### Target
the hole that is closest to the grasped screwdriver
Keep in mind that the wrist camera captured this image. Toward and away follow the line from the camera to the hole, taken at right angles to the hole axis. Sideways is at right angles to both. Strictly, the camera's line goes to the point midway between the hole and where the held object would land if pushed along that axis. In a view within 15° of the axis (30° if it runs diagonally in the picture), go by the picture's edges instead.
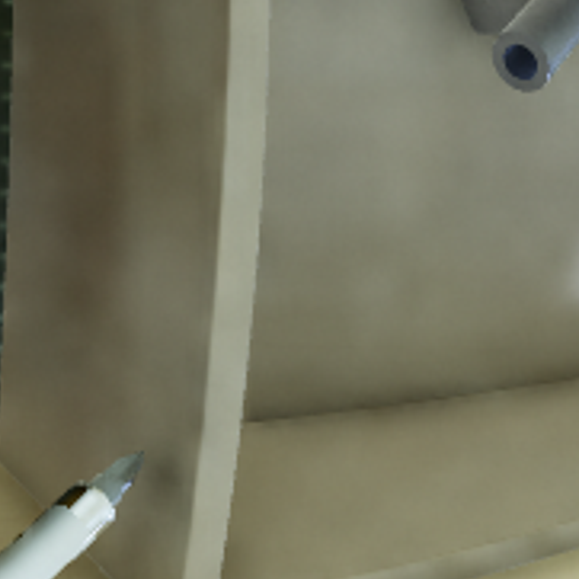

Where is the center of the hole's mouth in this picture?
(520, 62)
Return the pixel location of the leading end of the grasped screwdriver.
(144, 453)
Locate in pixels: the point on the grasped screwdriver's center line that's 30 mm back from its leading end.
(27, 564)
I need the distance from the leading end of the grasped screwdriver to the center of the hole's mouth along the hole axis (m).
0.1495 m
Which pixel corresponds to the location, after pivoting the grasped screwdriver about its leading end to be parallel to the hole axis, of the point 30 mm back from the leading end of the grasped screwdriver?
(24, 561)
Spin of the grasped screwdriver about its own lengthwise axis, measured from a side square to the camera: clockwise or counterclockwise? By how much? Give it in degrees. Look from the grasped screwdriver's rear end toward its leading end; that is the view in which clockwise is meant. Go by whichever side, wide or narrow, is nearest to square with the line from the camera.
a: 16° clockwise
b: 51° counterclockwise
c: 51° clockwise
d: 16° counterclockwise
d
